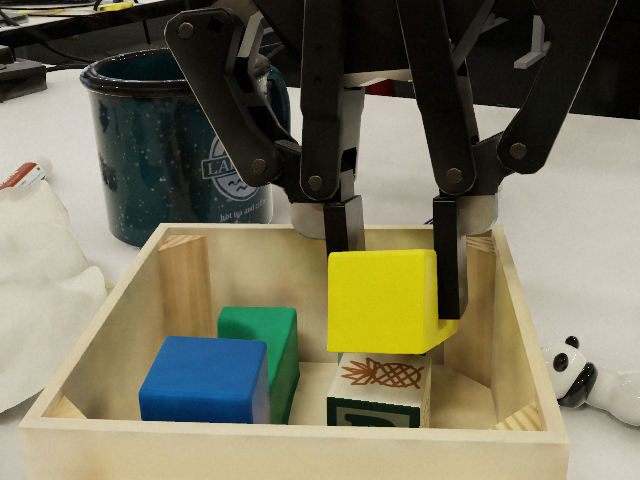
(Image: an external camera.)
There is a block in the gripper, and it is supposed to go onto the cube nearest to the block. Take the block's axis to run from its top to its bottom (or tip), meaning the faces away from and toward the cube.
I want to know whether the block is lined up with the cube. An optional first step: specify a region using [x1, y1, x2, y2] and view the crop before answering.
[250, 170, 550, 470]
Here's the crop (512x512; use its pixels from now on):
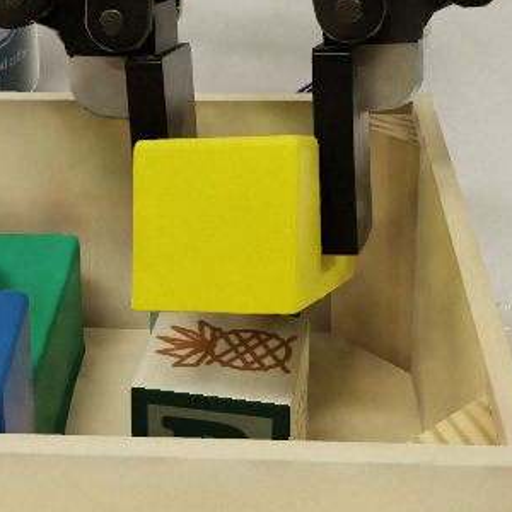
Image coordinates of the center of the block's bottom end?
(252, 293)
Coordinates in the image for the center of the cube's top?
(223, 349)
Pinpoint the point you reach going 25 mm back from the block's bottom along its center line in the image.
(249, 158)
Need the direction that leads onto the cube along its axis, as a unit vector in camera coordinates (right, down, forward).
[0.04, 0.92, 0.40]
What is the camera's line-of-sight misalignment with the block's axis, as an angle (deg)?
83 deg
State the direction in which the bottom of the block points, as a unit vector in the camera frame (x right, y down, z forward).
[0.02, 1.00, -0.01]
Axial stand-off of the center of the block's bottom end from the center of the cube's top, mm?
14 mm
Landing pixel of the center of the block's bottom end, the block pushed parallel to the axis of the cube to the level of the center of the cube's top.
(252, 358)
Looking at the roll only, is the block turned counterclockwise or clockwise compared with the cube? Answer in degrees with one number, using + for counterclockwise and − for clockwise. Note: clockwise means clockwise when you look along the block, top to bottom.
-3
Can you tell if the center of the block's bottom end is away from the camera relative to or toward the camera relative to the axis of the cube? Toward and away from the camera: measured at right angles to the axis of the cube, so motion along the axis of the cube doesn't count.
Toward
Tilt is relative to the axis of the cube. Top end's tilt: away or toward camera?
away
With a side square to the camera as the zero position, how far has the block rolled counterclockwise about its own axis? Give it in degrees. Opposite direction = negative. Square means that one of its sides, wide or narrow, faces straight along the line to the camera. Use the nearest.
-13
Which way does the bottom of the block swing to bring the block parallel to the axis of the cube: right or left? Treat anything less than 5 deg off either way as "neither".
neither
